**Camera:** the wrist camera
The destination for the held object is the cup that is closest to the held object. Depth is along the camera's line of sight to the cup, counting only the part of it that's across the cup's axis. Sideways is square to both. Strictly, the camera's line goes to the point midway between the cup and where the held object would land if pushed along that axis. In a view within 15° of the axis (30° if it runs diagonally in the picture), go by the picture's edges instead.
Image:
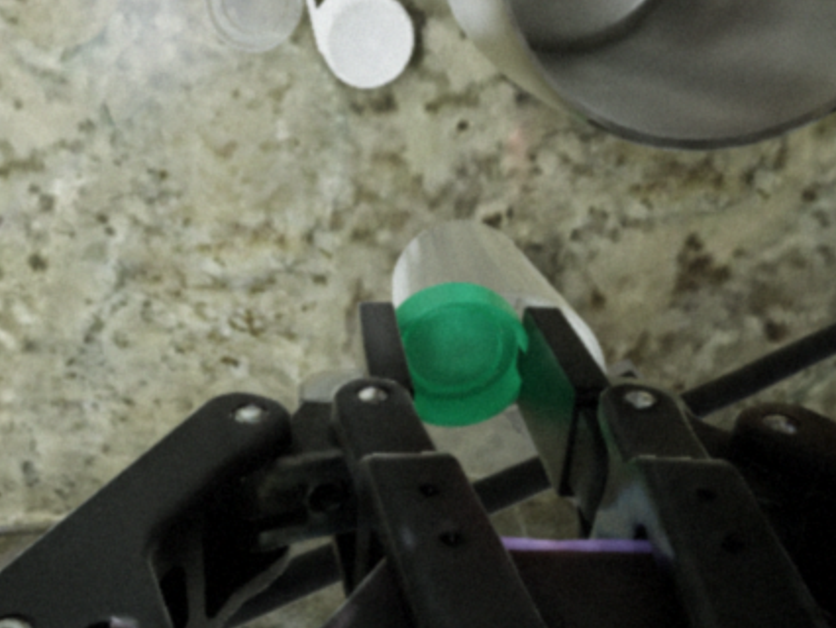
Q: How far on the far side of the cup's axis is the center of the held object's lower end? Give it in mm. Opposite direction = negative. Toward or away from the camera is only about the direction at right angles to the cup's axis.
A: -28.0
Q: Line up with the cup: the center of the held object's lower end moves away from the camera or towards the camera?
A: away
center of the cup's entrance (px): (498, 390)
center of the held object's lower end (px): (450, 343)
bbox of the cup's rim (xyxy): [398, 297, 600, 474]
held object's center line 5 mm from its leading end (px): (454, 356)
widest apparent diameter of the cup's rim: 204 px
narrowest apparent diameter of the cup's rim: 174 px
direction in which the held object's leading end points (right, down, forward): [0.02, -0.47, 0.88]
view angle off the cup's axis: 30°
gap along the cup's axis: 23.9 mm
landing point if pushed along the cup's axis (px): (438, 301)
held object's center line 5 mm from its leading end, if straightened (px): (453, 354)
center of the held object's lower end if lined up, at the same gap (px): (517, 441)
